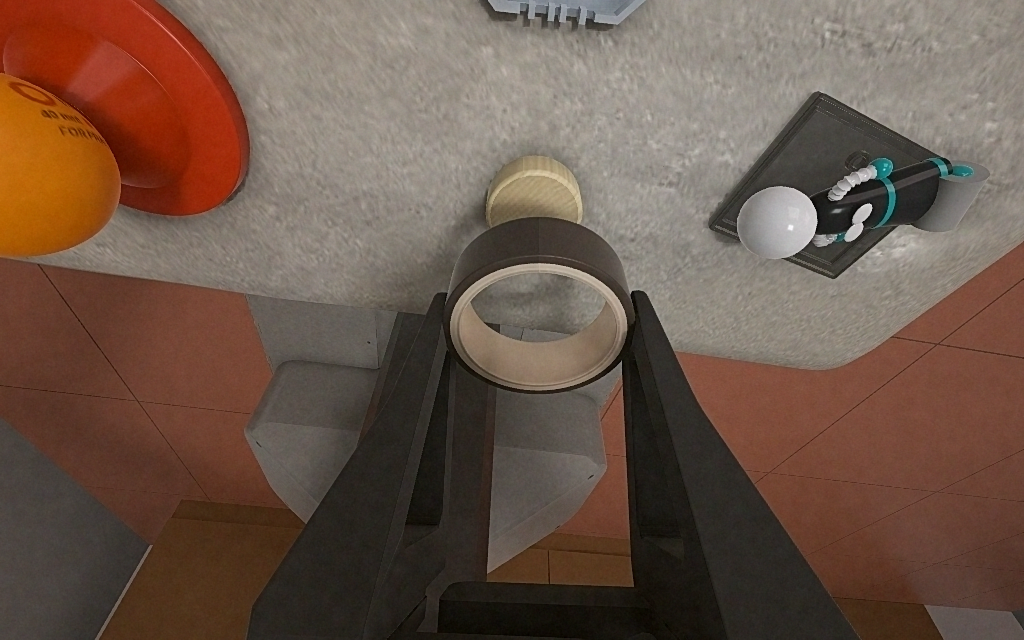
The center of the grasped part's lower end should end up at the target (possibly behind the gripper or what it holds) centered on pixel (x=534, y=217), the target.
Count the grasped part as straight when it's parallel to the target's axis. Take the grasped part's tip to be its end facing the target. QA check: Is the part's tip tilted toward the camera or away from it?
The tip is tilted 2° away from the camera.

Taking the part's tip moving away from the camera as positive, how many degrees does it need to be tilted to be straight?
-2°

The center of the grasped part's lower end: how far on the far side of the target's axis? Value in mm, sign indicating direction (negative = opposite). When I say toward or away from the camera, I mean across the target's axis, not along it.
+4.5

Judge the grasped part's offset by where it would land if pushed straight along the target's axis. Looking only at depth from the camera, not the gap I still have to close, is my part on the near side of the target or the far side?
It's on the far side.

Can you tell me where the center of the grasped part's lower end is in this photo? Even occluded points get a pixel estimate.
(537, 293)

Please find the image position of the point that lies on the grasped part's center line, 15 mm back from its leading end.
(537, 330)

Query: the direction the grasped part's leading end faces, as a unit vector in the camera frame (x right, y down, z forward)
[0.04, -0.68, 0.73]

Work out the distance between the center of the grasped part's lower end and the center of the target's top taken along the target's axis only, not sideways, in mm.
33.6 mm

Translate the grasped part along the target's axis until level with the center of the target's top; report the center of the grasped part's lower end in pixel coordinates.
(535, 228)
